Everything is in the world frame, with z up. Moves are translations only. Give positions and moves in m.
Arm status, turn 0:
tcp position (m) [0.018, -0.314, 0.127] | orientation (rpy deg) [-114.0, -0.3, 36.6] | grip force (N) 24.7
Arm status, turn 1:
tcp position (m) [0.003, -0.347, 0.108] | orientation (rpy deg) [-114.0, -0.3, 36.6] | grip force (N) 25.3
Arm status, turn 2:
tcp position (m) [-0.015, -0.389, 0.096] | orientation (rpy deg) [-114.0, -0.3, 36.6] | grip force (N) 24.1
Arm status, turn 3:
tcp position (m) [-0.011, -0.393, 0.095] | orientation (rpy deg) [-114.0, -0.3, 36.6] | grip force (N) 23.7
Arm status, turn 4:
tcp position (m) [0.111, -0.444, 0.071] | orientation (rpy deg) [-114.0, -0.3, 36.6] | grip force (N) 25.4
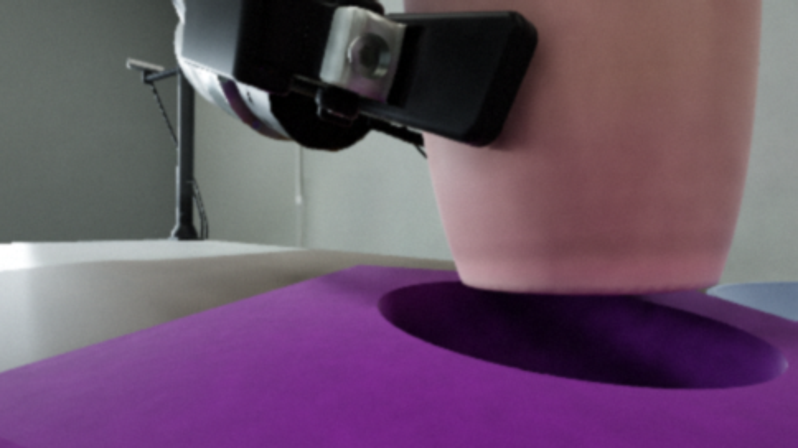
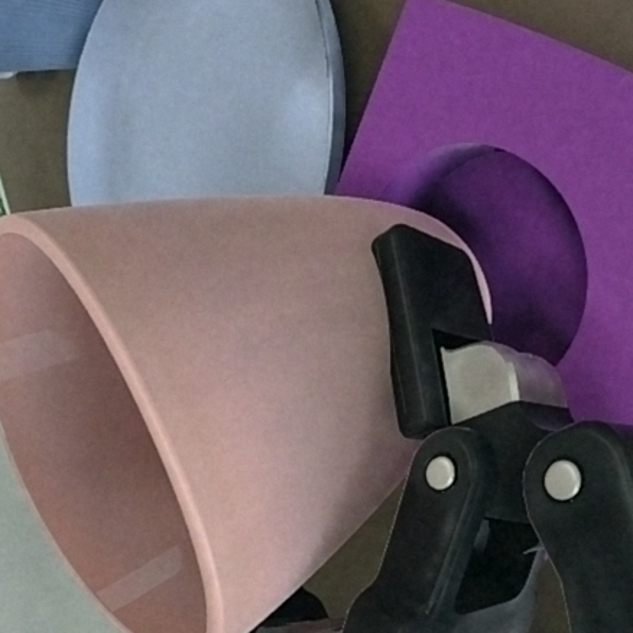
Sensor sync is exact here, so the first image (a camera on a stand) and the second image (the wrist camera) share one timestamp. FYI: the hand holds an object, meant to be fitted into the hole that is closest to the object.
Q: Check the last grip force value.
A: 25.4 N

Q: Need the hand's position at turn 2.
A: [-0.015, -0.389, 0.096]

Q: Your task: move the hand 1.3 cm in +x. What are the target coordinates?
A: [0.124, -0.444, 0.071]
